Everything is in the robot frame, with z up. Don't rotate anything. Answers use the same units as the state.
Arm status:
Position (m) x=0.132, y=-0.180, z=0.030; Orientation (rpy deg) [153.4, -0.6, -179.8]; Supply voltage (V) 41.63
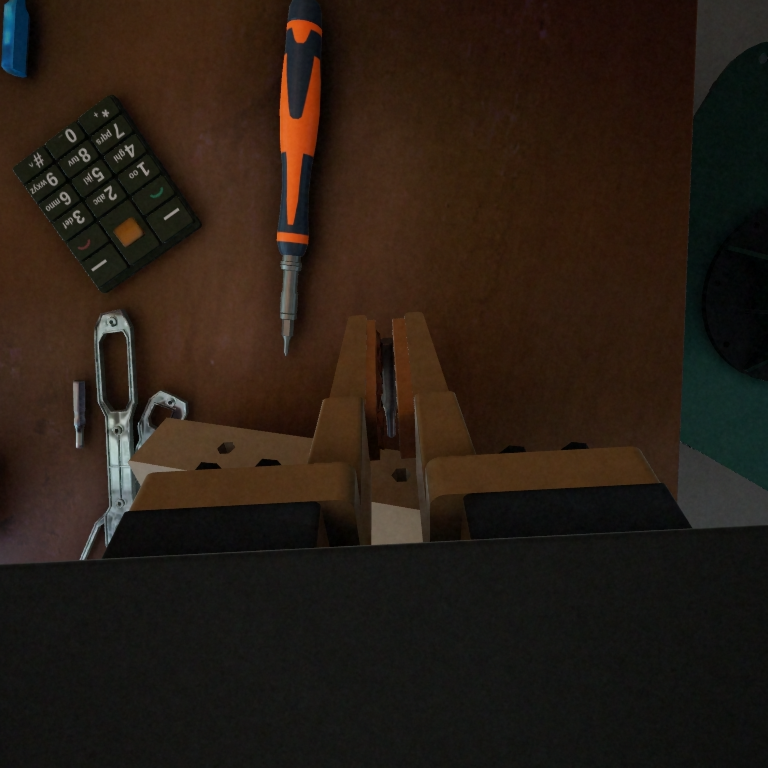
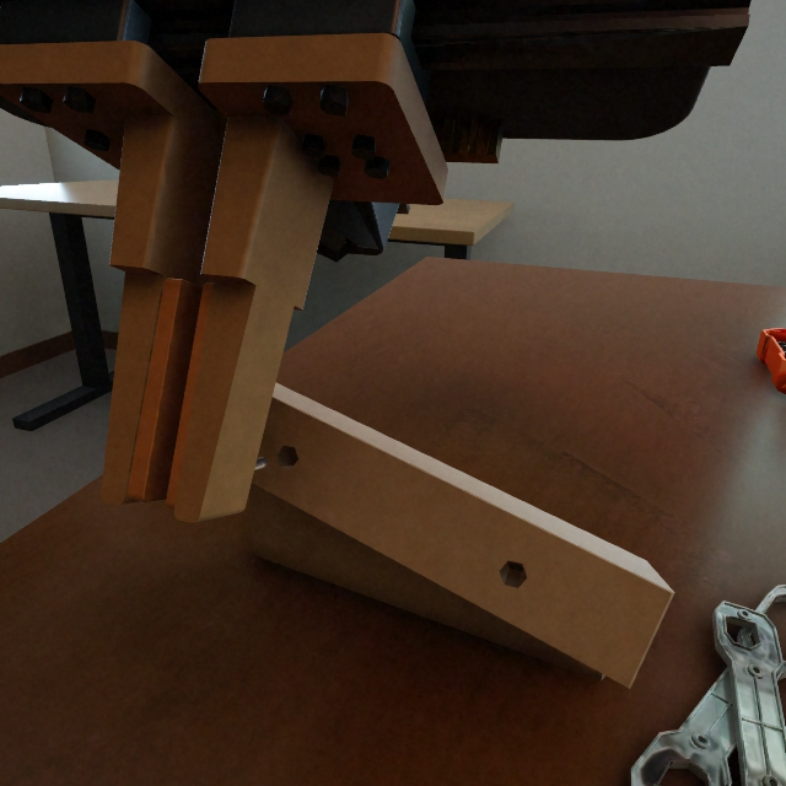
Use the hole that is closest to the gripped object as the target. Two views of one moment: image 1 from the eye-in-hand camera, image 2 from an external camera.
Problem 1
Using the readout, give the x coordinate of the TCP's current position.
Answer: 0.132 m
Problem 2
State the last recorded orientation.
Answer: [153.4, -0.6, -179.8]
